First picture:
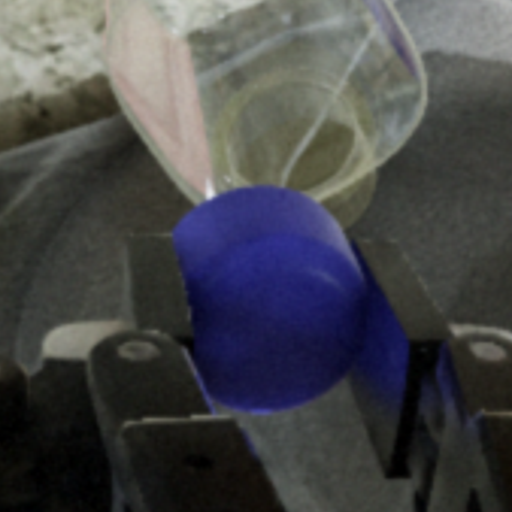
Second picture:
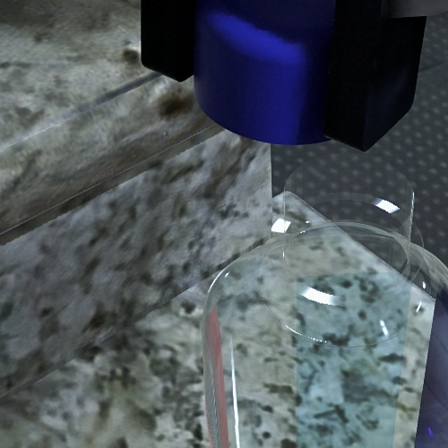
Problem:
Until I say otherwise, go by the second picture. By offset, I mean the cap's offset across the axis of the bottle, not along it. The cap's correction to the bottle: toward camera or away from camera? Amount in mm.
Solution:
Toward camera, 1.5 mm.
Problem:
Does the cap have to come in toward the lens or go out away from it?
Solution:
in
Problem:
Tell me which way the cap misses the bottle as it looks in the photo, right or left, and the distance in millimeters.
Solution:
Left, 12.4 millimeters
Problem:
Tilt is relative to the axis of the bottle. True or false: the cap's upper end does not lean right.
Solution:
false
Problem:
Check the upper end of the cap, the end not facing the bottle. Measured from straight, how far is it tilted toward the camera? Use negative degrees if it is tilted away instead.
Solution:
-3°
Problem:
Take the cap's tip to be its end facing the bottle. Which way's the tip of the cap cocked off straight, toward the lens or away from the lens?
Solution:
Toward
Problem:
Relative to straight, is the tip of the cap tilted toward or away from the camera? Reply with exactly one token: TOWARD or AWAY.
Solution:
TOWARD
